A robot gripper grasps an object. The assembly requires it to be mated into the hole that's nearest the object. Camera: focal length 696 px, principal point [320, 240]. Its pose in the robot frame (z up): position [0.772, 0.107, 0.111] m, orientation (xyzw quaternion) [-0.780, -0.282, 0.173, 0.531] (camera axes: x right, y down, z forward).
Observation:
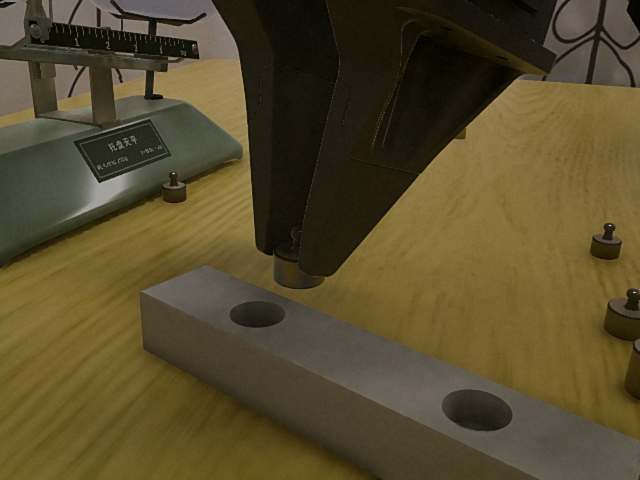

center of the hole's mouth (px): [257, 313]
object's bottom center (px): [299, 278]
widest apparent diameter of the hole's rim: 56 px
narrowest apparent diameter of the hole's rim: 27 px
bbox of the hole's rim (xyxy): [229, 301, 285, 327]
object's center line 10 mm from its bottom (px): [300, 245]
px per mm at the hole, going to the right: 3.7
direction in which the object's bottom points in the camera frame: [-0.03, 0.92, 0.39]
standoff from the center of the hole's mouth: 8.1 mm
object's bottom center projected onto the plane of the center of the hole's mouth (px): [298, 304]
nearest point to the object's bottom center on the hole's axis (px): [257, 287]
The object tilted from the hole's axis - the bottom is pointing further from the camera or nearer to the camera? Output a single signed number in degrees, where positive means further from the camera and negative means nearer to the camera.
1
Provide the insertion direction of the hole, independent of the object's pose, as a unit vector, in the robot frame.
[0.00, 0.00, -1.00]
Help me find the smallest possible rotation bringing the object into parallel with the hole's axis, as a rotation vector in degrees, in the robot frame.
[0, -1, 0]
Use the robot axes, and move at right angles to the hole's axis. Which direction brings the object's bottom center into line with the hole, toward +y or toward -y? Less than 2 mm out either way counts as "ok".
-y
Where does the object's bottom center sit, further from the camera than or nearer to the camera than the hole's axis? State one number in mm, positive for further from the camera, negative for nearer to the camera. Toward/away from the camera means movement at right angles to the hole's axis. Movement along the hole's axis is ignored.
5.8
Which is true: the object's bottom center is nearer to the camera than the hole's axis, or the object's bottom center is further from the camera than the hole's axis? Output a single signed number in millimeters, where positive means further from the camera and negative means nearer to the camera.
5.8
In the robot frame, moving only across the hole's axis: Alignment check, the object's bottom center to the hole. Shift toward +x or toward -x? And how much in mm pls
4.7 mm -x
